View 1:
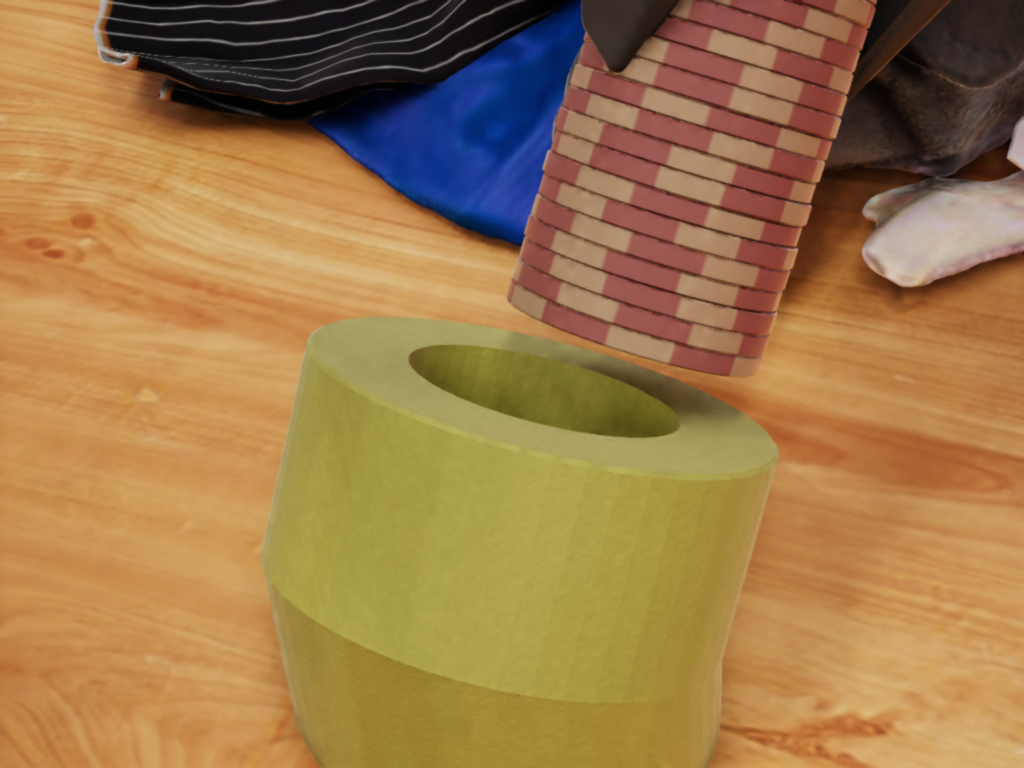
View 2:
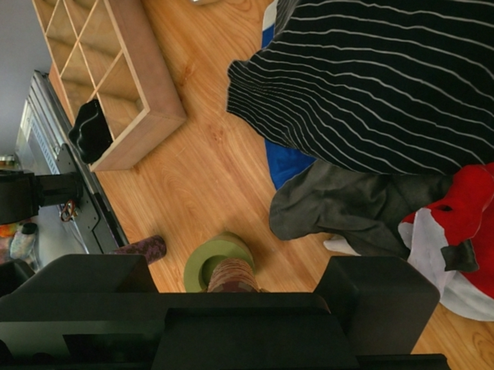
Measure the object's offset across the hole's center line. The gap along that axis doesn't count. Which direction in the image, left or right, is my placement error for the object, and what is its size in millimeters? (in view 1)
Right, 10.5 mm
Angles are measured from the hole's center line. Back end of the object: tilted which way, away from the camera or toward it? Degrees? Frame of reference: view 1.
Away from the camera, 4°
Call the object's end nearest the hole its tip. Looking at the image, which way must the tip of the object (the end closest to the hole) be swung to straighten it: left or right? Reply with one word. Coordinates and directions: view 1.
right
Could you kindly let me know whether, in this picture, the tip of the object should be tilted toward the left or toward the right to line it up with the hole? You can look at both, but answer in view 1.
The tip should be tilted toward the right.
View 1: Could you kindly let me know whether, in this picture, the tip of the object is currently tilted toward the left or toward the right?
The tip is tilted toward the left.
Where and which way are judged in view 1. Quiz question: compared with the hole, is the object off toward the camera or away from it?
Away from it
